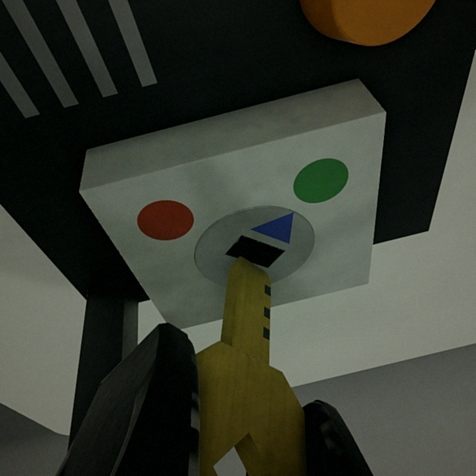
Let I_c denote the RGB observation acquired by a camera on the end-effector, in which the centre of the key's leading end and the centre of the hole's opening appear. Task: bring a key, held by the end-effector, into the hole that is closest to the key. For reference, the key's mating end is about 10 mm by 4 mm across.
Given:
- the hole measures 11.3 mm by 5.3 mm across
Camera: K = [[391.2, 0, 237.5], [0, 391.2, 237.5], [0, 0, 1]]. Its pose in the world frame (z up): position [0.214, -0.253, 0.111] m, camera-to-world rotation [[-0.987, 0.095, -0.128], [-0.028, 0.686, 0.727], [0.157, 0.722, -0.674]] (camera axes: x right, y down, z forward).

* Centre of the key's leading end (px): [250, 265]
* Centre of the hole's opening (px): [255, 252]
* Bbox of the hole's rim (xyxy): [228, 237, 281, 265]
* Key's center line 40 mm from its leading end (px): [238, 451]
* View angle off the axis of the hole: 50°
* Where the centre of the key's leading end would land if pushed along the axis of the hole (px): [247, 251]
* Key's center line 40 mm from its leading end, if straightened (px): [293, 450]
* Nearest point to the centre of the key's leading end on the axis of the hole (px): [258, 266]
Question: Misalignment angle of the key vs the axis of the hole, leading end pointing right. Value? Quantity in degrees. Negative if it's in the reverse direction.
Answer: 13
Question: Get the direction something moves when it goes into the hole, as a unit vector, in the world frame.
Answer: [0.00, 0.00, -1.00]
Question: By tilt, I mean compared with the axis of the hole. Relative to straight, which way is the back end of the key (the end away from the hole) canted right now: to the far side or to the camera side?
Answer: Camera side
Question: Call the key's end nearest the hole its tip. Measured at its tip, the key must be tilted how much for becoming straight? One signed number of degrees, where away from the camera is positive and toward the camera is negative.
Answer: -4°
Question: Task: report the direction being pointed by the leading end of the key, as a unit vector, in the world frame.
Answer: [-0.23, 0.02, -0.97]
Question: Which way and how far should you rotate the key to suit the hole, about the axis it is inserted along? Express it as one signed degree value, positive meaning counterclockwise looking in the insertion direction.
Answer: +6°
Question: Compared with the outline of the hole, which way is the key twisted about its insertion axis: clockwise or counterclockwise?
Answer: It's twisted clockwise.
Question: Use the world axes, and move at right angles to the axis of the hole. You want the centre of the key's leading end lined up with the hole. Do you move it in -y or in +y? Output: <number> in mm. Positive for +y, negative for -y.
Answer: 0.5
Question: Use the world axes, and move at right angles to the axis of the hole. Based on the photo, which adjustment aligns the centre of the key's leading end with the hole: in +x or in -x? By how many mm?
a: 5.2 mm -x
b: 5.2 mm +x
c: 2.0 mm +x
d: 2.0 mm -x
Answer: d
